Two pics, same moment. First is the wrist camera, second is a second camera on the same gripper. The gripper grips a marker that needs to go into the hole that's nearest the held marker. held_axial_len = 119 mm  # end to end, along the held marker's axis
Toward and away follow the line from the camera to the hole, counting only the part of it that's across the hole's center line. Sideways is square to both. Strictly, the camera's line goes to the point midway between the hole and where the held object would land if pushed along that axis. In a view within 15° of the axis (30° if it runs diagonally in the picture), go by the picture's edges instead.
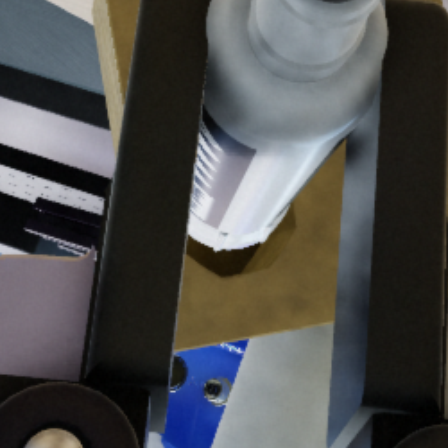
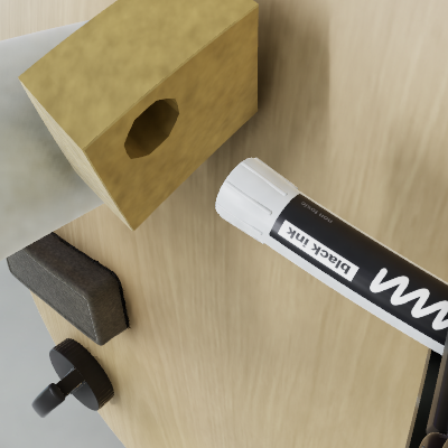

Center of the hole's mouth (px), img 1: (234,214)
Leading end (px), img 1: (228,190)
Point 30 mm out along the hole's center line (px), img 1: (263,200)
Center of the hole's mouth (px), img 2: (152,128)
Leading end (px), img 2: (236,185)
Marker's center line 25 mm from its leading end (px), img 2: (307,234)
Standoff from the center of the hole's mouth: 35.7 mm
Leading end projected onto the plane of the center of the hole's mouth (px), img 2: (153,113)
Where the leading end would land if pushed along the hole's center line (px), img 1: (199,208)
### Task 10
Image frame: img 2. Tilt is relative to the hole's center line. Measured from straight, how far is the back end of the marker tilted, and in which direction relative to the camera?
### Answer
3.0°, toward the camera
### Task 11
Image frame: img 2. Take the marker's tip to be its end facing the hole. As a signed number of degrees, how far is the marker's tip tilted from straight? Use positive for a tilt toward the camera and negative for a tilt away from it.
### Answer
-3.0°
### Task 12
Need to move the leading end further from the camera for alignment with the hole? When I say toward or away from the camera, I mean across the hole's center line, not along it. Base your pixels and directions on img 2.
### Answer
Yes
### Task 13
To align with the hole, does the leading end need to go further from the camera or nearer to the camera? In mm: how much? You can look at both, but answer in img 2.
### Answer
5.5 mm further
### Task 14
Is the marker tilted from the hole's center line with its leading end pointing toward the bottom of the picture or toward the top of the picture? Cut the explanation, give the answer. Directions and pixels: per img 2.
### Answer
Down
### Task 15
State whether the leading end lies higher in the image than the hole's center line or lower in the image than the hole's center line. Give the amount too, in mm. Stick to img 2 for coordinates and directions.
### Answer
3.8 mm higher
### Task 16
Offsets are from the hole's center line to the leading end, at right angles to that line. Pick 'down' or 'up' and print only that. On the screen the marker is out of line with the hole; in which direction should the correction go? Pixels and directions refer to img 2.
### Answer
down
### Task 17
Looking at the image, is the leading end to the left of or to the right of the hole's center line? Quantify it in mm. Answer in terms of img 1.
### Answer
6.6 mm left
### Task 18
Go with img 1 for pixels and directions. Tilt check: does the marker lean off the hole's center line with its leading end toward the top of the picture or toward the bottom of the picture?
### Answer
Down
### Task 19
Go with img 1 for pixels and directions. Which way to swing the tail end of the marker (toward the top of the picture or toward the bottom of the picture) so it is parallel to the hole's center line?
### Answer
Down
